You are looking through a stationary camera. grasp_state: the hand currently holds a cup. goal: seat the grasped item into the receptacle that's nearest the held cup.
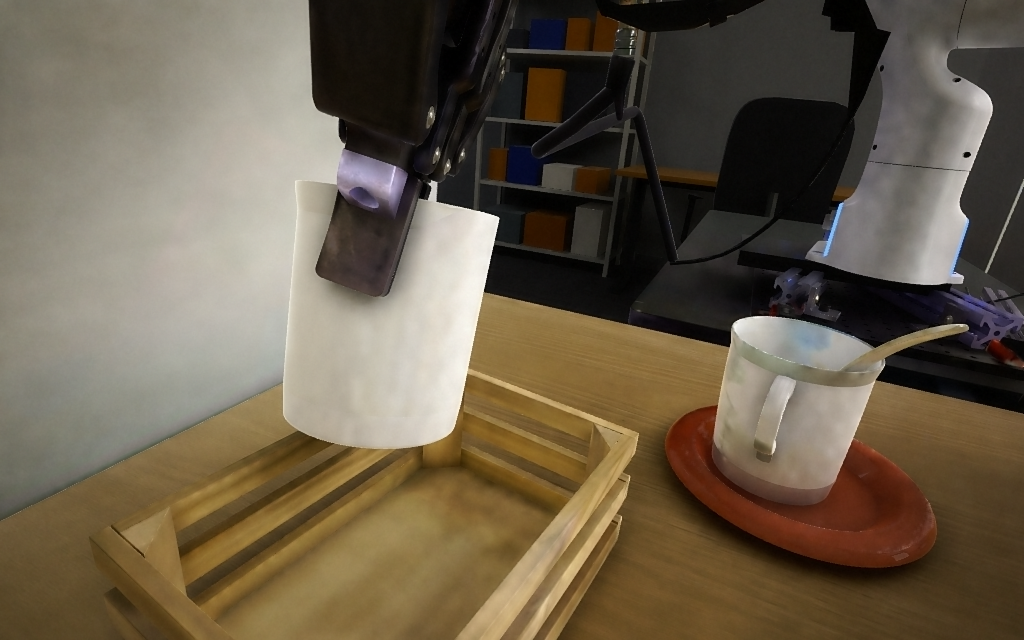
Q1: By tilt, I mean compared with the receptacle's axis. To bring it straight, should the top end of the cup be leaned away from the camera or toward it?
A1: Lean it 11 degrees toward the camera.
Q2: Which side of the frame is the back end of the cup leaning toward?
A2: Right
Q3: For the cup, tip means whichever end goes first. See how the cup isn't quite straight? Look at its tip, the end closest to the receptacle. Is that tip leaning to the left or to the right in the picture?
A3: Left
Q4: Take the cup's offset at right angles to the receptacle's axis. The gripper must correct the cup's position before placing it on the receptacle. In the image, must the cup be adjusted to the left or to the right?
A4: To the right
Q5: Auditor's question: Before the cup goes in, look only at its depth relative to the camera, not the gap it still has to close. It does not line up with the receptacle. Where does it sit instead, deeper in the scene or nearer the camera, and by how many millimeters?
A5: Deeper in the scene, 24.0 mm
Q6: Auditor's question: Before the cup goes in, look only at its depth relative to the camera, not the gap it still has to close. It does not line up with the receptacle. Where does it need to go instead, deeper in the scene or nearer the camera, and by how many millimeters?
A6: Nearer the camera, 24.0 mm
